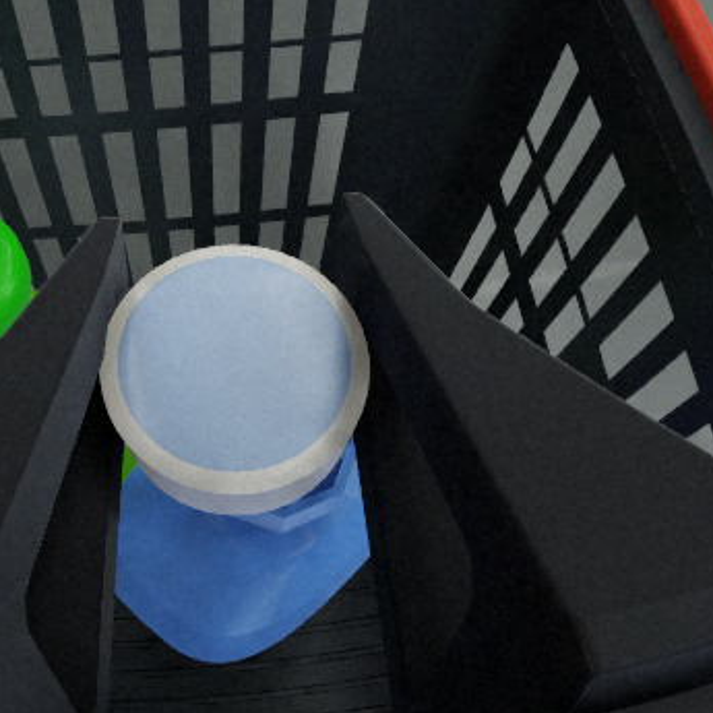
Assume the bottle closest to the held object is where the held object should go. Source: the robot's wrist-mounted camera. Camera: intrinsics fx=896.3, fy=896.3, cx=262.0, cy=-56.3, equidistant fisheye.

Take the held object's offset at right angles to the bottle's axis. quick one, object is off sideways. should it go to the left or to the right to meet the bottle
to the right

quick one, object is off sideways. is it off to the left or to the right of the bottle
to the left

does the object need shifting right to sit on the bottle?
yes

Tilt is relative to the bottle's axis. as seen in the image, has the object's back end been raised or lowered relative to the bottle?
it's been lowered.

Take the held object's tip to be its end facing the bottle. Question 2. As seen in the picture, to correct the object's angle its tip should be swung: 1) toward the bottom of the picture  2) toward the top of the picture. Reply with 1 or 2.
1
